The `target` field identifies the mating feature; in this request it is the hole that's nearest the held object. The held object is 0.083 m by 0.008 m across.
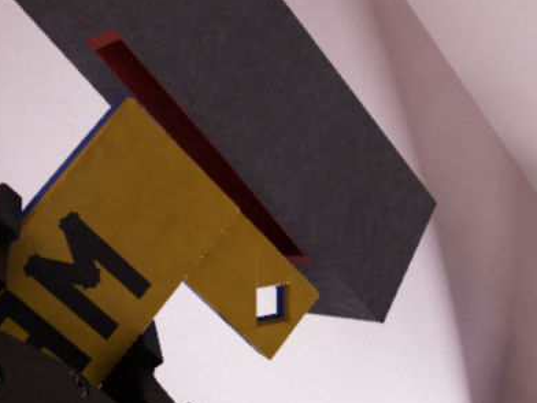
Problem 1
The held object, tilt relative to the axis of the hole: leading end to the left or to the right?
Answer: Right
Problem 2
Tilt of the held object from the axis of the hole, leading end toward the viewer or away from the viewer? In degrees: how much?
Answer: Toward, 14°
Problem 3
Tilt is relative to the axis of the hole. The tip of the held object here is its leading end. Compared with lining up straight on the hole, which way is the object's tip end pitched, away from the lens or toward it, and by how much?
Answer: Toward the lens, 14°
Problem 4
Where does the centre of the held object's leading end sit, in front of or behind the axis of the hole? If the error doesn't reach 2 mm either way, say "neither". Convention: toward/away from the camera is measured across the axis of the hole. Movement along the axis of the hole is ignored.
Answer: In front
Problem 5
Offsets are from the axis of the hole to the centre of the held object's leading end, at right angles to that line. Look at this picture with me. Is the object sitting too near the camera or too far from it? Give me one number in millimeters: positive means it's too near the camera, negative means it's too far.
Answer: +3.0 mm
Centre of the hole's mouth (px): x=206, y=157
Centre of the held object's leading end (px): x=226, y=200
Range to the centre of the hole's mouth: 19.7 cm
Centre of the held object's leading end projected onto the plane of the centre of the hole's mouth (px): x=243, y=173
